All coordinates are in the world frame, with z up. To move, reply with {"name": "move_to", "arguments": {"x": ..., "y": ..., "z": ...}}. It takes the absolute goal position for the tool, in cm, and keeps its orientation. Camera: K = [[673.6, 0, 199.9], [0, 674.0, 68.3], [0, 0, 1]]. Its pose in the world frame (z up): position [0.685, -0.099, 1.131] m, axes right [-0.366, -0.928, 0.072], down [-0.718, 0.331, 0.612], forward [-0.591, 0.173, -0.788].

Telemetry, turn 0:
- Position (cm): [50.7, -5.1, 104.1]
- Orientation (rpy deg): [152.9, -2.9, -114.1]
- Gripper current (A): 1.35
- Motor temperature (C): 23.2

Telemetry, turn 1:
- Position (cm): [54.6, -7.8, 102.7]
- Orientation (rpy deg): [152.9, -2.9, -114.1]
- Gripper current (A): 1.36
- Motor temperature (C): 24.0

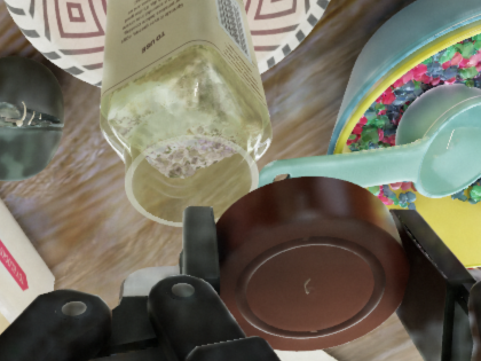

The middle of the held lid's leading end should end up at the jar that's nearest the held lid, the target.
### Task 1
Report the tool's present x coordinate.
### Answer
54.6

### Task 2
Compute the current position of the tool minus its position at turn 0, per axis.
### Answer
[3.9, -2.7, -1.4]
